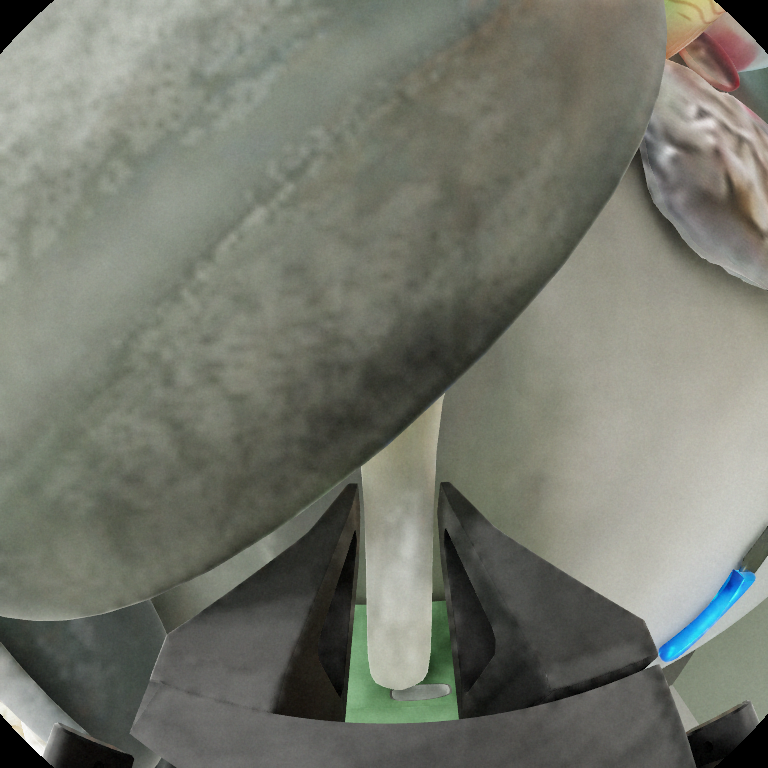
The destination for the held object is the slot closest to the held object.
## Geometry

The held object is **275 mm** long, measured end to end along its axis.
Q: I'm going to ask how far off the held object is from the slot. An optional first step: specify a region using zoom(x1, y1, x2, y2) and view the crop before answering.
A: zoom(340, 560, 500, 720)
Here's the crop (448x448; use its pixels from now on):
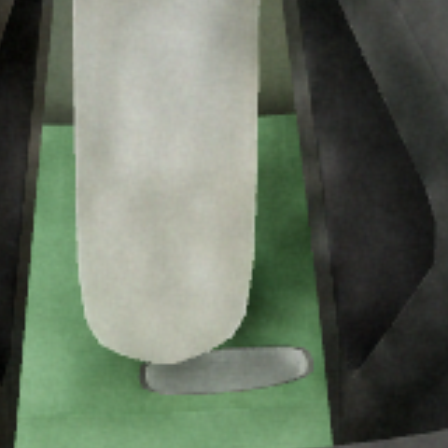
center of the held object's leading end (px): [165, 346]
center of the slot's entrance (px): [226, 370]
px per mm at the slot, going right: 6.1
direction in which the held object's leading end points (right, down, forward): [0.02, 0.99, 0.15]
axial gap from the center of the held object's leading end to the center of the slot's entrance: 3 mm
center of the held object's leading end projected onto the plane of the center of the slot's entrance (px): [165, 355]
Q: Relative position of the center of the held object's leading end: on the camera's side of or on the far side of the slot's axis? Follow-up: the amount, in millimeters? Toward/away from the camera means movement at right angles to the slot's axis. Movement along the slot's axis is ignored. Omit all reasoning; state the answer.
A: 3 mm to the far side
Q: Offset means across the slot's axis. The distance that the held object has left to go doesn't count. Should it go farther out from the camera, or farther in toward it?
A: Farther in toward the camera, 3 mm.
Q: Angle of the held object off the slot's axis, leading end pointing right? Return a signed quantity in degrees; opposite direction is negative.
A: 0
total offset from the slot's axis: 11 mm
